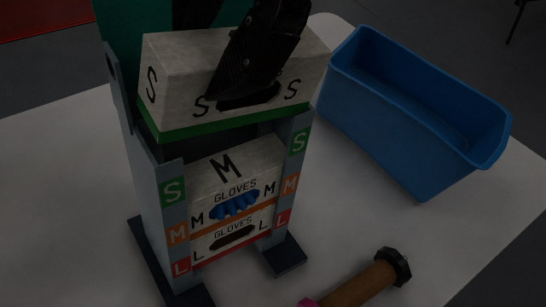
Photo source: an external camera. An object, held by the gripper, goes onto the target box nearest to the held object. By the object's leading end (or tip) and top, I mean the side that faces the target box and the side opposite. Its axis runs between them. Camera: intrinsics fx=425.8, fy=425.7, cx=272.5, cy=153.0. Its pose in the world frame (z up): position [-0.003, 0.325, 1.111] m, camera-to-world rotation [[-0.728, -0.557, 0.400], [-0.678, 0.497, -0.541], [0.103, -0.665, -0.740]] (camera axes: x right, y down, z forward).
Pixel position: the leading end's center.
[227, 108]
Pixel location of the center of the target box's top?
[225, 168]
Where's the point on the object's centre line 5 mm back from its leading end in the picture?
[228, 104]
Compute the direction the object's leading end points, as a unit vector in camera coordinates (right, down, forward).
[-0.29, 0.65, 0.70]
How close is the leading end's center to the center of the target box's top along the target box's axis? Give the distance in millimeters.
77.2 mm
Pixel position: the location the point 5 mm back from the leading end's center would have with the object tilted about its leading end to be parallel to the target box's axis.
[227, 104]
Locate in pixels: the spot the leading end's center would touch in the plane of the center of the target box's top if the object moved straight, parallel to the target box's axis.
[225, 167]
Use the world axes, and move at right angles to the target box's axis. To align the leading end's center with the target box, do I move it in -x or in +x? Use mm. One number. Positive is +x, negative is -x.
-0.4
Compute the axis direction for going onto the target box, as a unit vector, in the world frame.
[0.00, 0.00, -1.00]
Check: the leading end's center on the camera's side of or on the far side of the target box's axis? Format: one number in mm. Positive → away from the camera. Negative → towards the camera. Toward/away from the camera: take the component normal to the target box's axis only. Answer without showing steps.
0.7
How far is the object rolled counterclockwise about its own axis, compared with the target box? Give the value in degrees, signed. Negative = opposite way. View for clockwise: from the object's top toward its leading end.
0
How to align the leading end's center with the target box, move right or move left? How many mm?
0.2 mm left
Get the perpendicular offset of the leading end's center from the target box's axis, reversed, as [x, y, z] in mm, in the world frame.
[-0.4, 0.6, 0.0]
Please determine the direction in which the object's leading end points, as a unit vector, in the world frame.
[0.13, 0.14, -0.98]
